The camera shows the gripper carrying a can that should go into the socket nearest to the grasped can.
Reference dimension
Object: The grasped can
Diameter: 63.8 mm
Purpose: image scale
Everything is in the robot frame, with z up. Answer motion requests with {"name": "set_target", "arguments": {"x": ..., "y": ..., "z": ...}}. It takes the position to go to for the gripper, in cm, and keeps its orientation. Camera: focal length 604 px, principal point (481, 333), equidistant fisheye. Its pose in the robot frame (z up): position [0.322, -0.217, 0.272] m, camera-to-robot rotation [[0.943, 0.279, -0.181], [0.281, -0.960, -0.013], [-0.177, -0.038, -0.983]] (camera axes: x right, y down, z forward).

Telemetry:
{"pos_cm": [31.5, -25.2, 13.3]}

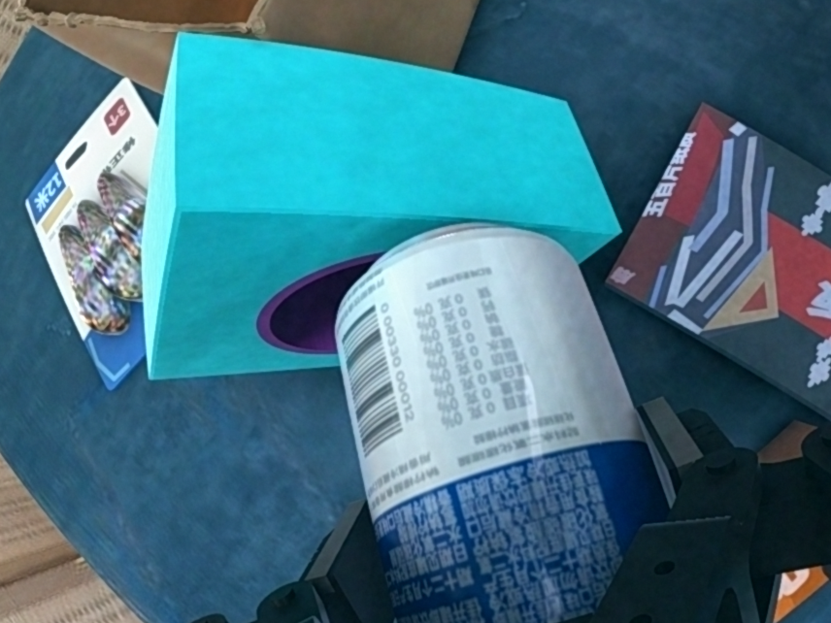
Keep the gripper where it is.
{"name": "set_target", "arguments": {"x": 31.5, "y": -25.2, "z": 13.3}}

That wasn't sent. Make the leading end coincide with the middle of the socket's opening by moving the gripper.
{"name": "set_target", "arguments": {"x": 28.7, "y": -26.6, "z": 10.4}}
